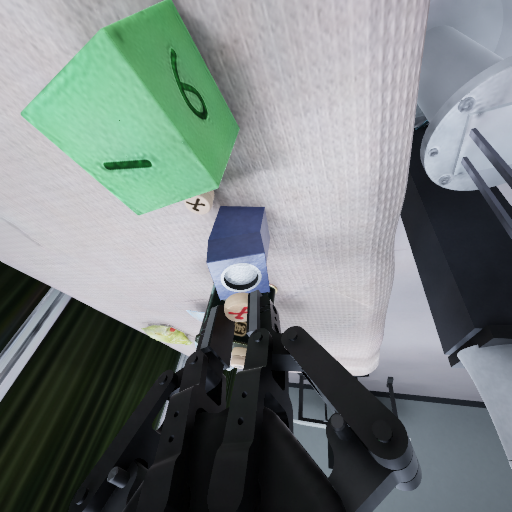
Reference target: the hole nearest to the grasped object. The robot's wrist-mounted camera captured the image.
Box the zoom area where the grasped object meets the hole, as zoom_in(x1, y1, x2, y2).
zoom_in(190, 230, 290, 330)
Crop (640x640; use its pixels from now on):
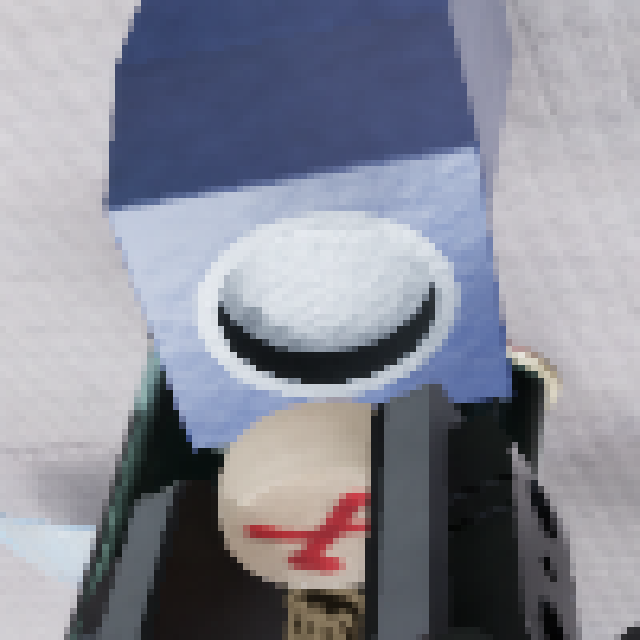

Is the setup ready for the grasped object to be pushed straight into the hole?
No. Tilt the grasped object's back end 3 degrees closer to the camera, pivoting on its leading end. Shift the grasped object 2 mm right and 3 mm farther from the camera. Then slide it straight in.
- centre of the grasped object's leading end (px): [327, 459]
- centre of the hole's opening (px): [328, 309]
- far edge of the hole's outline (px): [334, 384]
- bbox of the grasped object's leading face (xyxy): [223, 393, 430, 518]
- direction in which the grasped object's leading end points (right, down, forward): [-0.11, -0.68, 0.73]
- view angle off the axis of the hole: 45 degrees
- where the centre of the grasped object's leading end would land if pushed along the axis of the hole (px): [314, 292]
